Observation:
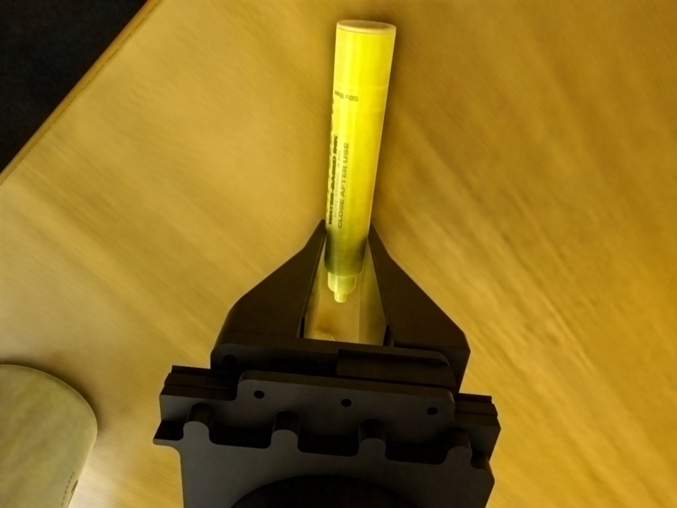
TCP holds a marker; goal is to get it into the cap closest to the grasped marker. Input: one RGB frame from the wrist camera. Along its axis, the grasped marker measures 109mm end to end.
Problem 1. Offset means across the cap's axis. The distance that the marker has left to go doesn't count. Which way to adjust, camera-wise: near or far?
Far.

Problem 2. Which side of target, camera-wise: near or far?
Near.

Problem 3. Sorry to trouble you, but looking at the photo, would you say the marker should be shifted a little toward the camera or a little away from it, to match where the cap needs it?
away

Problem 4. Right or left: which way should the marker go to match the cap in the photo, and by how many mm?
Left, 8 mm

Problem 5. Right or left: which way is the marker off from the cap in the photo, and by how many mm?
Right, 8 mm

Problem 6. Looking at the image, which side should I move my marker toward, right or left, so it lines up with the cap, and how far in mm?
Left, 8 mm
